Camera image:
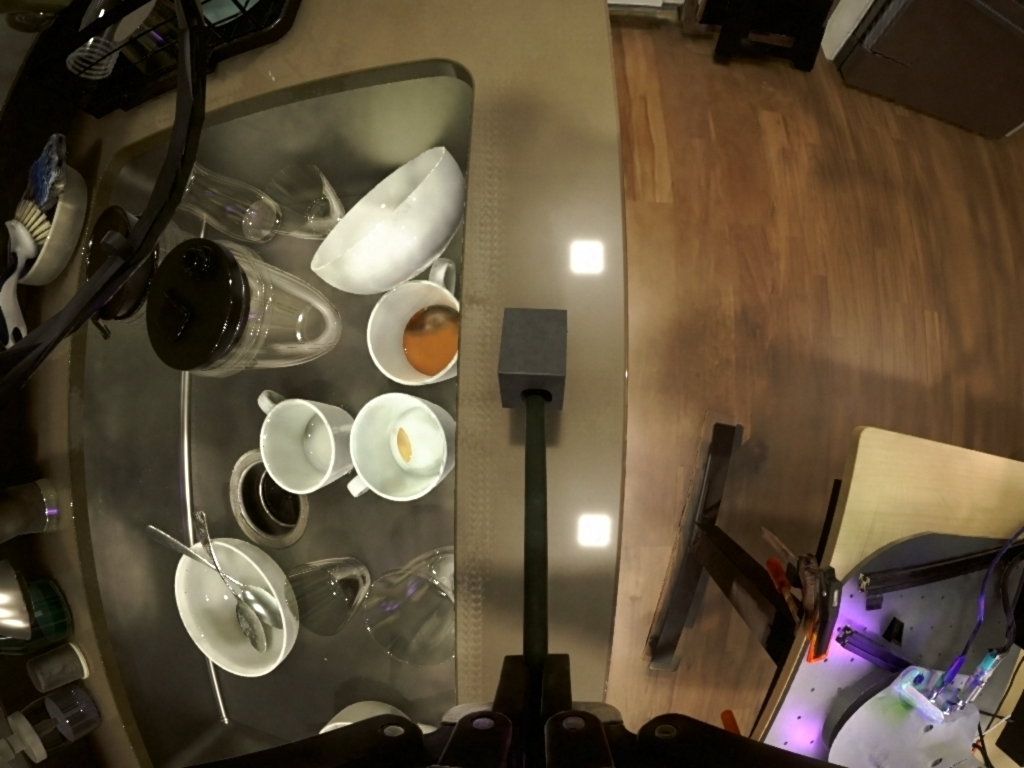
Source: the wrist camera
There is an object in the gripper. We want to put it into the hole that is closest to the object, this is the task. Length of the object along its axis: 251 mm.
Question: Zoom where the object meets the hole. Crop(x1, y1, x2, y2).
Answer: crop(490, 360, 590, 460)
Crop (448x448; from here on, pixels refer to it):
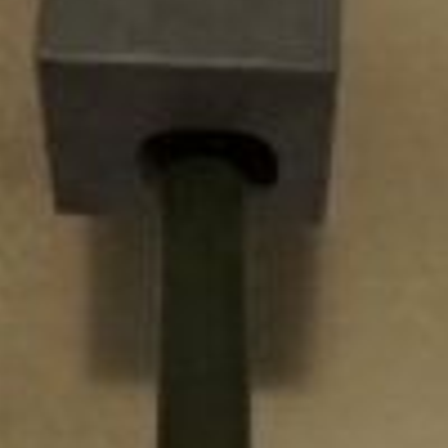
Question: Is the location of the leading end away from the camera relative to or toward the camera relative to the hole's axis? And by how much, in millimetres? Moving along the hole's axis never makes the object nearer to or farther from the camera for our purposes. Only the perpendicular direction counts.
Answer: toward, 3.0 mm
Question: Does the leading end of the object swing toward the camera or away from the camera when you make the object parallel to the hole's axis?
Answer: toward
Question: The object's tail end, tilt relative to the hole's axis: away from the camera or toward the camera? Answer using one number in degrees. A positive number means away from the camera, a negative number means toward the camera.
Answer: -12
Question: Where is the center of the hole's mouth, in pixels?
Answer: [207, 166]
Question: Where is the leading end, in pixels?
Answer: [202, 177]
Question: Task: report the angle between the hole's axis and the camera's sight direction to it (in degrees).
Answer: 61°
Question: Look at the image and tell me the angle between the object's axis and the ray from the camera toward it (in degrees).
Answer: 49°
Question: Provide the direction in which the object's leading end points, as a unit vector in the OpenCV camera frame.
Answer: [0.02, -0.73, 0.68]
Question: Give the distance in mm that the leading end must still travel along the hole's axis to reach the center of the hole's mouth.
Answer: 2.9 mm
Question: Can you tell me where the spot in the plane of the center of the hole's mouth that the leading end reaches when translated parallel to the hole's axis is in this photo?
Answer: [203, 149]
